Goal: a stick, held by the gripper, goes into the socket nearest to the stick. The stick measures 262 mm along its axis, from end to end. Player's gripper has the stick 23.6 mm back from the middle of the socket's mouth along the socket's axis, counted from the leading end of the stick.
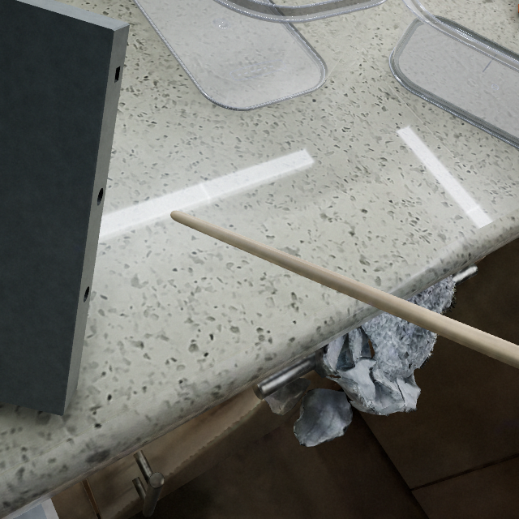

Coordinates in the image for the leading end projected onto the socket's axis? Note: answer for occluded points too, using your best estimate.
[170, 216]
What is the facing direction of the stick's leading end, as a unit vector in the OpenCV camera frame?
[-0.92, -0.38, 0.00]
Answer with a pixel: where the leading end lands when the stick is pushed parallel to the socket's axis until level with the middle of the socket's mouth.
[100, 193]
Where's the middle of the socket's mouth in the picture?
[100, 196]
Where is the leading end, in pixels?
[171, 213]
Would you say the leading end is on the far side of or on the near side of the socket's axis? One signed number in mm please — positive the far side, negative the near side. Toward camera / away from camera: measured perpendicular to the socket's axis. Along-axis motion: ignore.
-1.2
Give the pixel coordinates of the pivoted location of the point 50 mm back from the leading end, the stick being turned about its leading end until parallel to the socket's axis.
[315, 253]
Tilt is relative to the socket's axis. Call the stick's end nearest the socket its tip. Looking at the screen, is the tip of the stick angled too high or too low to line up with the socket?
Too high
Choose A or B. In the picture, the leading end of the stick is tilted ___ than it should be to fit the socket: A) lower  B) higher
B
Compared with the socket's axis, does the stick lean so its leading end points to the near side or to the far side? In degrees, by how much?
far side, 5 degrees
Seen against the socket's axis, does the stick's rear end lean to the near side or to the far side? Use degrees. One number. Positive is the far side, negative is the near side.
-5
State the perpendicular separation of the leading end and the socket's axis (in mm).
1.5 mm
